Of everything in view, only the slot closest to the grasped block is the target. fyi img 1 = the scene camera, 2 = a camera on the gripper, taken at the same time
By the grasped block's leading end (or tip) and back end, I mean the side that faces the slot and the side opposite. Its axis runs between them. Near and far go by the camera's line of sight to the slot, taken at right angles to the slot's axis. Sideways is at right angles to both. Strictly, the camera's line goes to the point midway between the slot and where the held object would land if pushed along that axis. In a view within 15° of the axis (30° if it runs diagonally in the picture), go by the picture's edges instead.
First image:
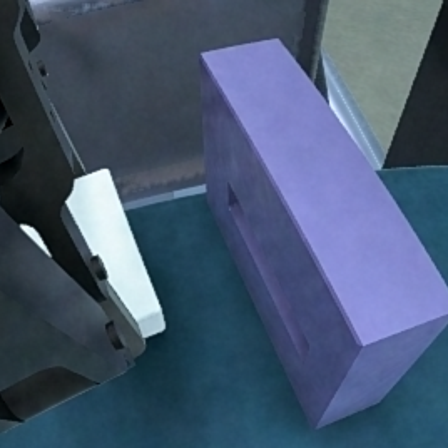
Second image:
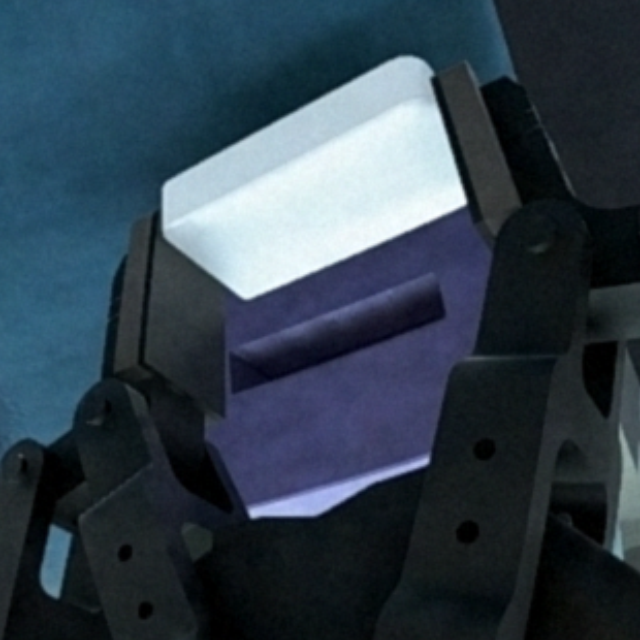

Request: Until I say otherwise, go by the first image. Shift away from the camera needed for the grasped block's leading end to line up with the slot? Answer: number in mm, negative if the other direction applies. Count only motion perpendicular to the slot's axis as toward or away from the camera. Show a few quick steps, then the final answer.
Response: The first image: leading end at [134, 242], slot at [264, 267]
The second image: leading end at [360, 227], slot at [330, 336]
Let g be the gap along the axis, d the offset away from the first image's camera, and s the offset downward in the first image
s ≈ -19.0 mm
In the first image it looks 33.4 mm out along the axis: 0.97 g + 0.24 d + 0.02 s = 33.4
In the second image it looks -20.4 mm across the axis (down is positive): -0.92 d + 0.38 s = -20.4
Solving: g = 31.3 mm, d = 14.3 mm
=> -14.3
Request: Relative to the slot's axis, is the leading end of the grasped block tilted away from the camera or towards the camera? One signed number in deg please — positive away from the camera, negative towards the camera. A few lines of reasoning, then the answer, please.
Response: If it were straight, the grasped block would be seen about 89° from end-on
It's seen about 87° from end-on
Its back end leans 89 - 87 = 2° towards the camera, so its leading end points away from the camera
=> +2
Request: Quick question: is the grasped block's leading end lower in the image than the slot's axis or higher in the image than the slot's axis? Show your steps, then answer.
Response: Leading end at [134, 242], slot at [264, 267]
Gap along the axis ≈ 31.2 mm
Pushed straight in, it lands at [233, 209]
Its miss has a component of 64.8 px up in the image
Scale that way ≈ 3.41 px/mm
Offset = 64.8 / 3.41 = 19.0 mm
=> Higher
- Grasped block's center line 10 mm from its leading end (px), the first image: [102, 254]
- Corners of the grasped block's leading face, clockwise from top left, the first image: [107, 166], [162, 310], [167, 330], [113, 190]
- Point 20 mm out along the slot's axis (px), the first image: [196, 291]
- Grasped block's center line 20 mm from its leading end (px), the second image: [310, 174]
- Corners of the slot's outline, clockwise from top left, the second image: [228, 350], [435, 270], [447, 317], [231, 395]
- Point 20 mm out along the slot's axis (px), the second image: [287, 299]
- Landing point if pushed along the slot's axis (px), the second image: [420, 294]
